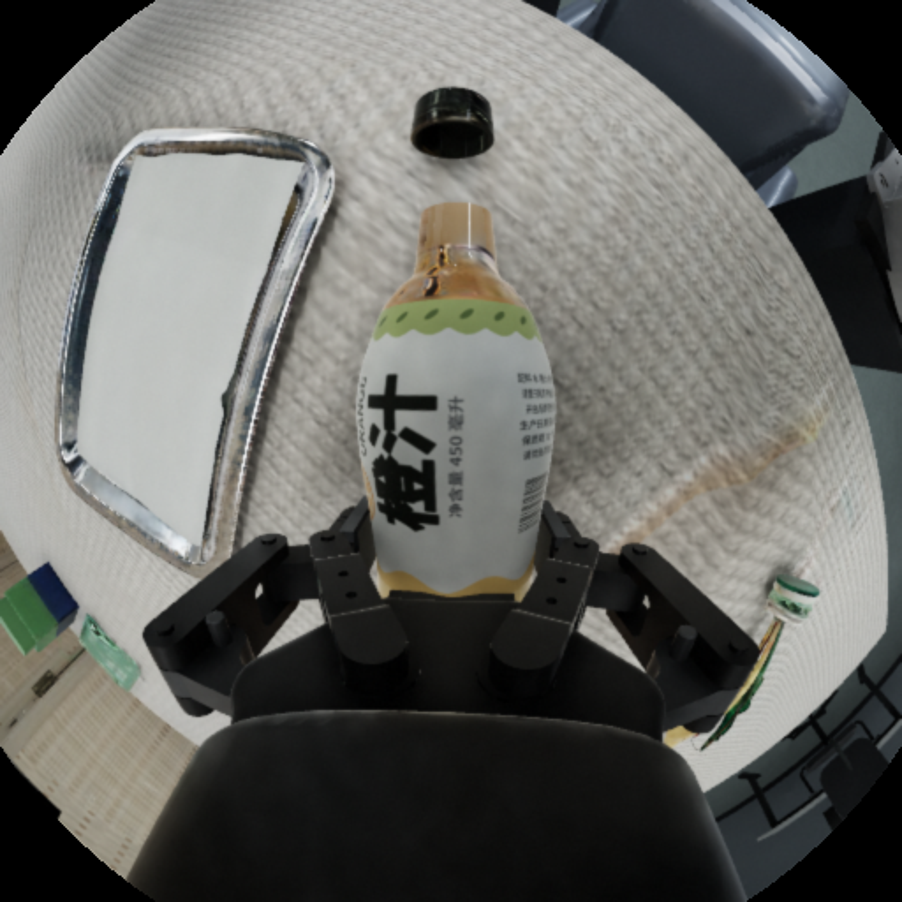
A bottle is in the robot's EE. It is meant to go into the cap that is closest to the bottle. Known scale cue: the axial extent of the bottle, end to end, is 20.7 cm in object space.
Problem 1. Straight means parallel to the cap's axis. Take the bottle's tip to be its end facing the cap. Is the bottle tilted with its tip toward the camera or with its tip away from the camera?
It's tilted 4° with its tip away from the camera.
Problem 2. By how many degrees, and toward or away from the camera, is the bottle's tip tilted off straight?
4 degrees, away from the camera.
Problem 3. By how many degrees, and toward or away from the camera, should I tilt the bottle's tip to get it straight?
4 degrees, toward the camera.
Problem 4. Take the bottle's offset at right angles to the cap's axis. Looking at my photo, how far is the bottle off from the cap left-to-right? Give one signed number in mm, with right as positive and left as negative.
+1.8 mm
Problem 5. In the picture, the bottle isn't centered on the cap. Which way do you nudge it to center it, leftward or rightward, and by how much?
Leftward, 1.8 mm
